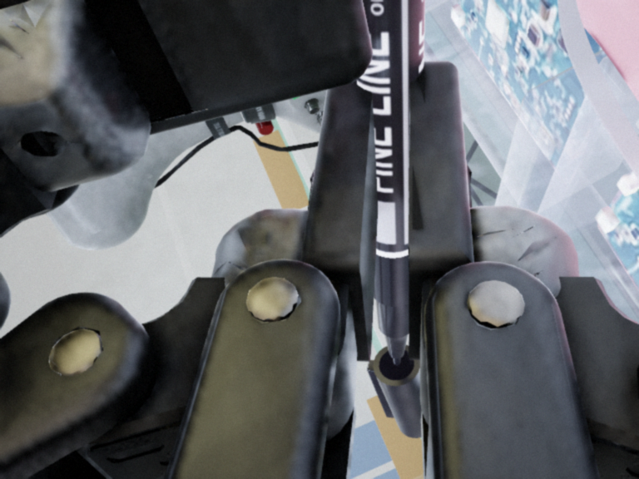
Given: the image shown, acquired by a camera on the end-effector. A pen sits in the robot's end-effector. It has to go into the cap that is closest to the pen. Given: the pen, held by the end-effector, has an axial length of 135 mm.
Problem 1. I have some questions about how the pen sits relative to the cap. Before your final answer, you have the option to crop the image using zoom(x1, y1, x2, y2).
zoom(330, 260, 490, 420)
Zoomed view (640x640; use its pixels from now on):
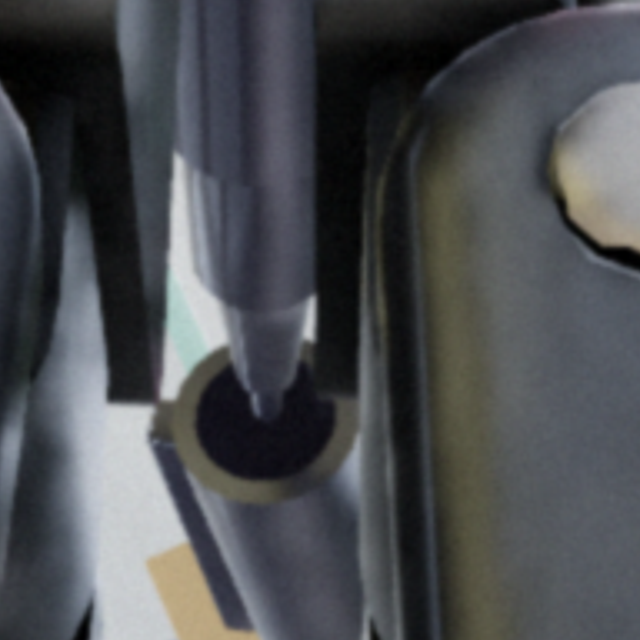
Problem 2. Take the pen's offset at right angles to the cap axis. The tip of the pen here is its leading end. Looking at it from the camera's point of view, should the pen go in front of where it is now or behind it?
behind
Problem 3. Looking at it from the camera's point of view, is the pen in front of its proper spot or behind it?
front
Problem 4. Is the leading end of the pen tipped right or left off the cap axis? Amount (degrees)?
9 degrees left
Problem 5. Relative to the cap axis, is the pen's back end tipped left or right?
right
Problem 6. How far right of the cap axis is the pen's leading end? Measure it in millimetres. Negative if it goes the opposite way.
0.1
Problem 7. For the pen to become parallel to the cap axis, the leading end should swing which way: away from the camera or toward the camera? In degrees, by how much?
3 degrees away
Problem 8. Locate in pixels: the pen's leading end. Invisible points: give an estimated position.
(267, 417)
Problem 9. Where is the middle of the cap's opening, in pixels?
(265, 416)
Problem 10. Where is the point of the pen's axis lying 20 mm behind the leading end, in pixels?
(260, 193)
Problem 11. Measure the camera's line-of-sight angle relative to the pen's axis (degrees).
34
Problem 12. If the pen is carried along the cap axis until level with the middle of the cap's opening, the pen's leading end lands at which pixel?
(275, 441)
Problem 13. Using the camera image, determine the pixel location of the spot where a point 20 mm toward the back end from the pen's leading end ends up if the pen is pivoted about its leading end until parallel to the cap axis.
(203, 225)
